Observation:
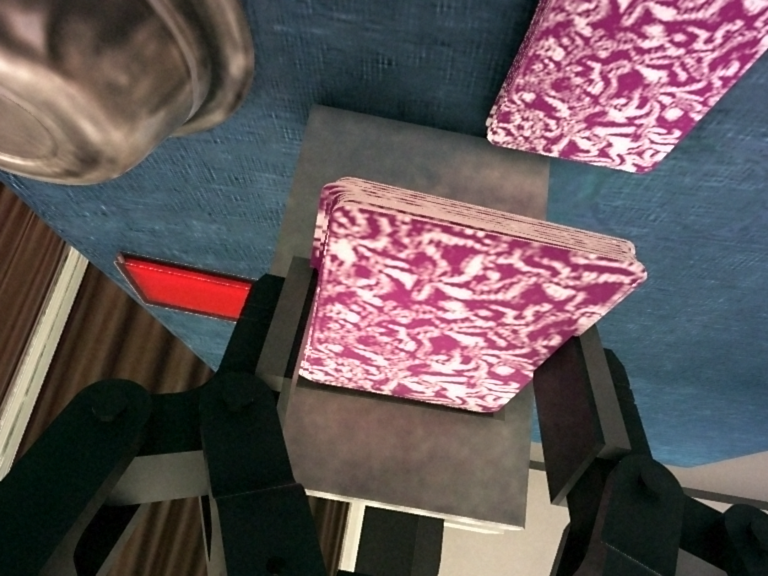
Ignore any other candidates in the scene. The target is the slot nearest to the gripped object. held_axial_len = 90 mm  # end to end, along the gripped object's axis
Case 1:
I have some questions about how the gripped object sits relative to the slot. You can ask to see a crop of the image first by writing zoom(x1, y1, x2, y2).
zoom(230, 160, 570, 500)
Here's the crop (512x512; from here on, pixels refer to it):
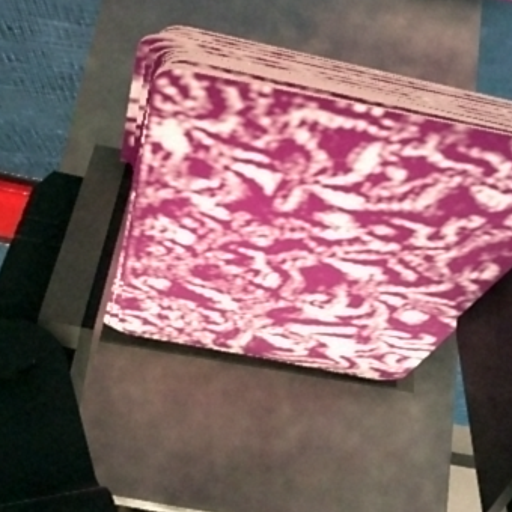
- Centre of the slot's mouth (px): (244, 341)
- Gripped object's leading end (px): (246, 342)
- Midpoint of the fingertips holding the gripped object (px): (308, 247)
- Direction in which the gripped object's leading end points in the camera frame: [-0.18, 0.47, 0.86]
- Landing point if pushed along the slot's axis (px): (245, 344)
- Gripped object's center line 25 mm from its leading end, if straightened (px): (264, 313)

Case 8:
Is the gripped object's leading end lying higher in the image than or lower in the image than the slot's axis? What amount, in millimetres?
0.5 mm lower

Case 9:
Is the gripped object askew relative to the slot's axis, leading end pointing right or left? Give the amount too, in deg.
4° left

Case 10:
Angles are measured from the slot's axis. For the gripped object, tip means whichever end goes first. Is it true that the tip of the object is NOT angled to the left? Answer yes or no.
no

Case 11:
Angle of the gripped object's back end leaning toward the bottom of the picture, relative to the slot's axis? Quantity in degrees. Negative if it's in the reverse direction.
-8

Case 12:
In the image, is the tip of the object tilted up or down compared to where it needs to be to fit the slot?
down
